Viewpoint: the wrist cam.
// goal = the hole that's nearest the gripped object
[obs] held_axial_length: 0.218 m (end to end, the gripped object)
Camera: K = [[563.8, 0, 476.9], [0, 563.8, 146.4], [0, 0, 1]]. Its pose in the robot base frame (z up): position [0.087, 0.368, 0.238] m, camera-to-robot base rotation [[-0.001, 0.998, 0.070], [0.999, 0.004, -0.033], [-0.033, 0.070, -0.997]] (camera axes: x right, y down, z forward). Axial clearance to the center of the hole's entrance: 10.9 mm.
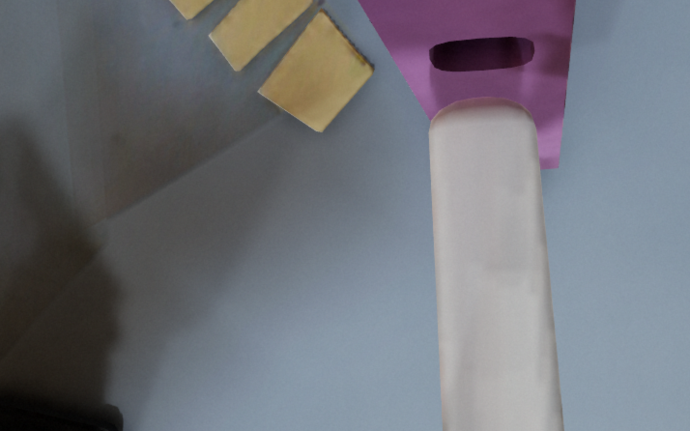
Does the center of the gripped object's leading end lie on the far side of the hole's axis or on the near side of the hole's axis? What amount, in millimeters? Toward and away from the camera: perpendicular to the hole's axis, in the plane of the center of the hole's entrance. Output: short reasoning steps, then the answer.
Leading end at (480, 99), hole at (482, 55)
Gap along the axis ≈ 10.9 mm
Pushed straight in, it lands at (477, 47)
Its miss has a component of 8.5 px to the near side
Scale that way ≈ 2.26 px/mm
Offset = 8.5 / 2.26 = 3.8 mm
So: 3.8 mm to the near side

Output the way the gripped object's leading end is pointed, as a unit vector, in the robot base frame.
[-0.95, -0.07, -0.30]

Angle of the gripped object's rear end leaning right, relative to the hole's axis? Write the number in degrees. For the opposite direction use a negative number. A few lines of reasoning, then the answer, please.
Leading end at (480, 99)
50 mm back along its center line: (499, 383)
If it were straight, that would be at (497, 385)
The difference has a component of 1.8 px right
At about 6.04 px/mm, that's 1.8 / 6.04 = 0.3 mm
Its rear end leans asin(0.3 / 50) = 0° that way
So: 0

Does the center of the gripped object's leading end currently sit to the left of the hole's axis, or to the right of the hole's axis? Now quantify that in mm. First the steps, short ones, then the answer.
Leading end at (480, 99), hole at (482, 55)
Gap along the axis ≈ 10.9 mm
Pushed straight in, it lands at (477, 47)
Its miss has a component of 4.5 px left
Scale that way ≈ 5.08 px/mm
Offset = 4.5 / 5.08 = 0.9 mm
So: 0.9 mm left

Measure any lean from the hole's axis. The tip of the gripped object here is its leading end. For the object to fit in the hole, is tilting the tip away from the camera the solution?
Yes

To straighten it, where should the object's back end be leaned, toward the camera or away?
It should be leaned toward the camera.

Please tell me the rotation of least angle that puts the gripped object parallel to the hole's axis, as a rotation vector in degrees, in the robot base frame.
[0, -3, 0]

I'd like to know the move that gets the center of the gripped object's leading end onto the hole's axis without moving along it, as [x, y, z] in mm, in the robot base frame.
[1.3, 0.9, -3.6]

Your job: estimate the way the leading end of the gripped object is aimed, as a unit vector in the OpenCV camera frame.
[-0.06, -0.97, 0.23]

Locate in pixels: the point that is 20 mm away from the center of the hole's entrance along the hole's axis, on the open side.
(488, 151)
